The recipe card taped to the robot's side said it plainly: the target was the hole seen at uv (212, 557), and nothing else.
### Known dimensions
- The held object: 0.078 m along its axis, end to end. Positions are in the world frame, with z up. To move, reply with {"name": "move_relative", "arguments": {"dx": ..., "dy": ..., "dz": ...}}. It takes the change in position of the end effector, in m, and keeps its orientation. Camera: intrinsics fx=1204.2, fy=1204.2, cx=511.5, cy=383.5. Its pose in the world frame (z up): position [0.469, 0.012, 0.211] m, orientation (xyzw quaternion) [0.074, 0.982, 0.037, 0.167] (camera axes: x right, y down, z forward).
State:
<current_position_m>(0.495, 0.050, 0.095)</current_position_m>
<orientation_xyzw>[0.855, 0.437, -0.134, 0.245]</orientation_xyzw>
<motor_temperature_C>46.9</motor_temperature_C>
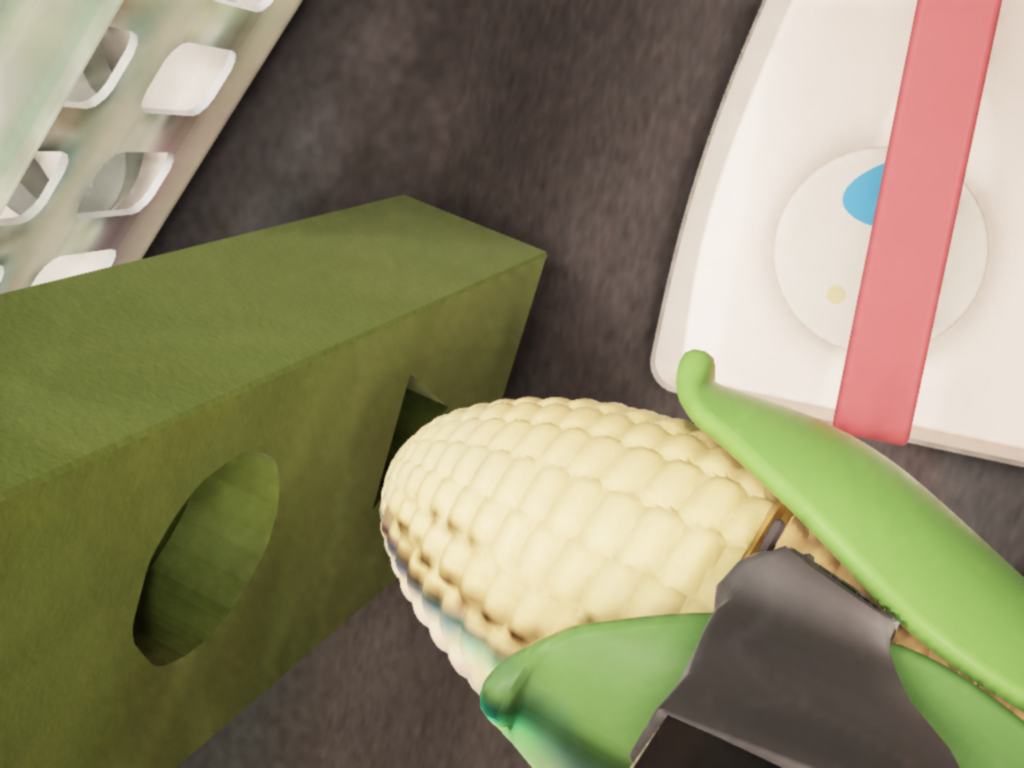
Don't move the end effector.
{"name": "move_relative", "arguments": {"dx": 0.000, "dy": 0.000, "dz": 0.000}}
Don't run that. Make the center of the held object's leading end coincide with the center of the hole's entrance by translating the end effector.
{"name": "move_relative", "arguments": {"dx": 0.031, "dy": 0.010, "dz": -0.007}}
